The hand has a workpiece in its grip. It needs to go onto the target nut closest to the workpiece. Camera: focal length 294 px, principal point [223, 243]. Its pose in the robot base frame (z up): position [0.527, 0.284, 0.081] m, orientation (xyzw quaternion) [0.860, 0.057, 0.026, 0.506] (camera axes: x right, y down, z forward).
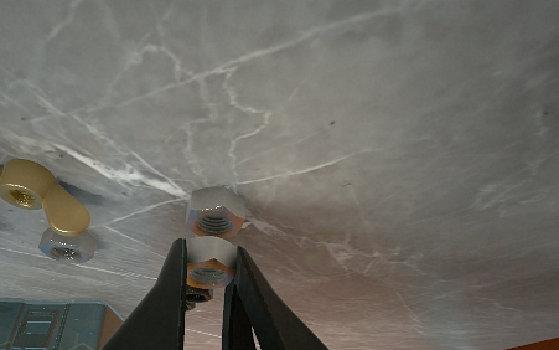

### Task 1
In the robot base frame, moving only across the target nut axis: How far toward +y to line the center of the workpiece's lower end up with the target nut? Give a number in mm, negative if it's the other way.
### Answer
2
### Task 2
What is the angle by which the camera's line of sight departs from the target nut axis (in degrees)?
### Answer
58°
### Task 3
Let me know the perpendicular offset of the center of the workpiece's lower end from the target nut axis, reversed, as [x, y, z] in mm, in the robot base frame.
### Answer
[1.9, 2.5, 0.0]
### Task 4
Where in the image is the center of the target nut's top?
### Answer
[214, 225]
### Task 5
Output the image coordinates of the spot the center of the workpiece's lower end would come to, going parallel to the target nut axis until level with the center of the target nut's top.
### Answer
[209, 228]
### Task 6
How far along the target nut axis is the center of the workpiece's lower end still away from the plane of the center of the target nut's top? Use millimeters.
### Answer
11 mm
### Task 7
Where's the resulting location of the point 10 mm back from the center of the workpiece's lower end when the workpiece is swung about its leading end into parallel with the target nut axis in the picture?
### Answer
[207, 273]
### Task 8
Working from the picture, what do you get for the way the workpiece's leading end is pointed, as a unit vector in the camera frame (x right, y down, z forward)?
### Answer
[0.02, -0.84, 0.55]
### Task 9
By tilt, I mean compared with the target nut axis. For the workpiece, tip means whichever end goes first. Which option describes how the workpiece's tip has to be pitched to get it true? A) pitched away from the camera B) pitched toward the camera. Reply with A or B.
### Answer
B
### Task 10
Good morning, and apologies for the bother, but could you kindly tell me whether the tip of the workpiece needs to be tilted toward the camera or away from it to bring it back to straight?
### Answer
Toward
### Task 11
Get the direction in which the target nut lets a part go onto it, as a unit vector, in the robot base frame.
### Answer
[0.00, 0.00, -1.00]
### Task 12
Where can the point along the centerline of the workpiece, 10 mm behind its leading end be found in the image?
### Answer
[207, 272]
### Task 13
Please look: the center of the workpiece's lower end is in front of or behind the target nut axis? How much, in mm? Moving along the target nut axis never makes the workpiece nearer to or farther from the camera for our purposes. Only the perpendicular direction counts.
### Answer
behind, 2 mm
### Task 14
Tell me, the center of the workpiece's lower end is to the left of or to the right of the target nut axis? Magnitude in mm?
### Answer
left, 2 mm
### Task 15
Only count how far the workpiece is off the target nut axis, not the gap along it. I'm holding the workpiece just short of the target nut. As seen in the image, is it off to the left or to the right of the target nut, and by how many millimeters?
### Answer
To the left, 2 mm
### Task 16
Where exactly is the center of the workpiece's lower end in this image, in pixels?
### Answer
[208, 251]
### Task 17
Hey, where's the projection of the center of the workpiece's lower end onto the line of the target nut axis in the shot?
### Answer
[213, 248]
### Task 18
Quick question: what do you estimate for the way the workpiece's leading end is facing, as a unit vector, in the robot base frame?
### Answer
[0.01, -0.07, -1.00]
